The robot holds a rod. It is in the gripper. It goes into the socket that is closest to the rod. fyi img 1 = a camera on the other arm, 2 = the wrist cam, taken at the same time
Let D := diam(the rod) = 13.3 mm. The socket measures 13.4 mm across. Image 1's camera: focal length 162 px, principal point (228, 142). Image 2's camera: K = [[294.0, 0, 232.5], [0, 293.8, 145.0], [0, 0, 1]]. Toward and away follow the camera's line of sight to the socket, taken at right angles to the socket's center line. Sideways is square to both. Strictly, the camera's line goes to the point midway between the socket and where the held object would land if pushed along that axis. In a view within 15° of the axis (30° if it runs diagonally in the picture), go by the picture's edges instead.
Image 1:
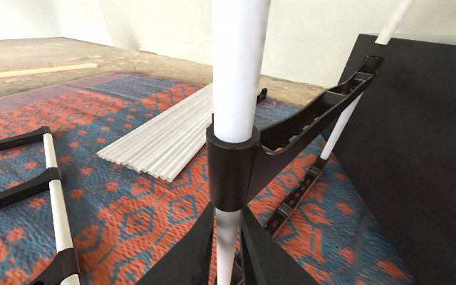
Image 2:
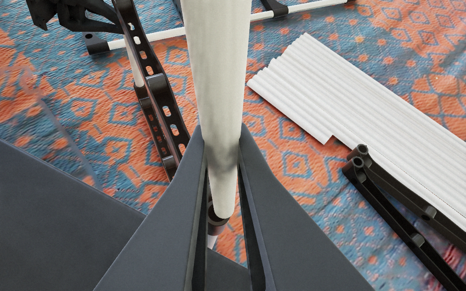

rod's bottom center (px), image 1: (380, 43)
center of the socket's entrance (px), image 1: (375, 57)
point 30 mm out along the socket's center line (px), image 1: (389, 30)
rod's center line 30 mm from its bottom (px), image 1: (398, 14)
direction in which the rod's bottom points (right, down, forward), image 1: [-0.09, 0.74, 0.67]
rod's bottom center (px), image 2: (224, 208)
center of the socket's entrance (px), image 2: (217, 212)
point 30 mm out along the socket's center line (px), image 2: (221, 199)
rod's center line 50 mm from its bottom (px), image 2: (223, 183)
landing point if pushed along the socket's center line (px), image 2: (222, 214)
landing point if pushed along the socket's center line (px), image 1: (374, 56)
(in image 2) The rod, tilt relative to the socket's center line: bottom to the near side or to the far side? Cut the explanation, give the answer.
far side
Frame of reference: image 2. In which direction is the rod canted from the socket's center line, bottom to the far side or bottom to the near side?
far side
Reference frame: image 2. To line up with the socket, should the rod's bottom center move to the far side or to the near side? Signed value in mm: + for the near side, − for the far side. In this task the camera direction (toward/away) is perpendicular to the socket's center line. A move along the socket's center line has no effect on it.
-0.6
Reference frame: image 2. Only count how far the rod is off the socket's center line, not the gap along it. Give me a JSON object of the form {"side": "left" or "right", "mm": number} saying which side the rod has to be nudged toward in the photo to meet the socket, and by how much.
{"side": "left", "mm": 3.6}
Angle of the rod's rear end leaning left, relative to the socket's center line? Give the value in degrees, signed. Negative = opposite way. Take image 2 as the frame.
+5.3
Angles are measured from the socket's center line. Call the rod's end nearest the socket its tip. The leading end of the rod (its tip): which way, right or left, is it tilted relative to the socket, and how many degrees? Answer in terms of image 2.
Right, 5.3°
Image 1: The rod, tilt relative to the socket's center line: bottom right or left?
left
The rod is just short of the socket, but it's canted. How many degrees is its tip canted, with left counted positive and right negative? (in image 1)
+6.1°
